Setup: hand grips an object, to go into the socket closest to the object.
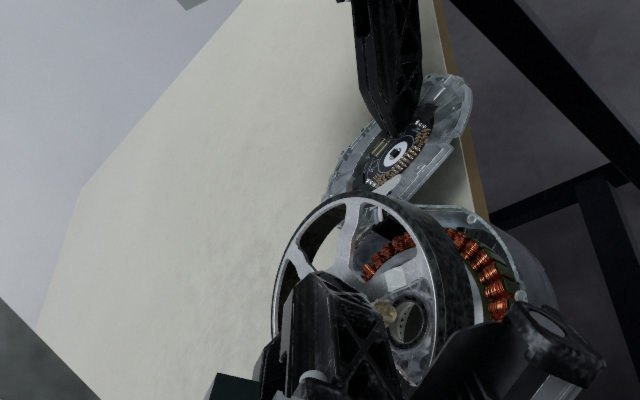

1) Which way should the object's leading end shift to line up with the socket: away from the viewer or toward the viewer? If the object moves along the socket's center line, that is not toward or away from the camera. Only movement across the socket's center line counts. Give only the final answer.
Toward

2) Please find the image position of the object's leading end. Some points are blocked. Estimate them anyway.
(390, 314)

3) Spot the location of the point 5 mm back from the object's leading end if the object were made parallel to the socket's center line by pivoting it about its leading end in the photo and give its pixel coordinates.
(381, 311)

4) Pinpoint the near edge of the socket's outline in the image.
(420, 327)

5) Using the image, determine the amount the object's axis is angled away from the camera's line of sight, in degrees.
41°

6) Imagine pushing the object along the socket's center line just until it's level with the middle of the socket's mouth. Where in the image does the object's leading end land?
(394, 315)

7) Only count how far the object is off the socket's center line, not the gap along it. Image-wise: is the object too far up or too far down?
Too far up

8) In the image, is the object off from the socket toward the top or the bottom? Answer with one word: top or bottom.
top

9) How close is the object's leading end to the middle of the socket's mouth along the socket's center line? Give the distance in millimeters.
2.3 mm

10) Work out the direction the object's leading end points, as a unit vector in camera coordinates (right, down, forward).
[0.76, 0.18, 0.63]

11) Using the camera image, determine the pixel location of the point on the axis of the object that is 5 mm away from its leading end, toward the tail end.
(381, 313)

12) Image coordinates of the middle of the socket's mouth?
(405, 321)

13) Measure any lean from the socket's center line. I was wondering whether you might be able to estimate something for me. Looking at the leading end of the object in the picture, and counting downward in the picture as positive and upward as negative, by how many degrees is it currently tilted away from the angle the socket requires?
-11°

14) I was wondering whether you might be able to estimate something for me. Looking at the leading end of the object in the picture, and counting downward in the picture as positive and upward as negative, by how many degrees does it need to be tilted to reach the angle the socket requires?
+11°
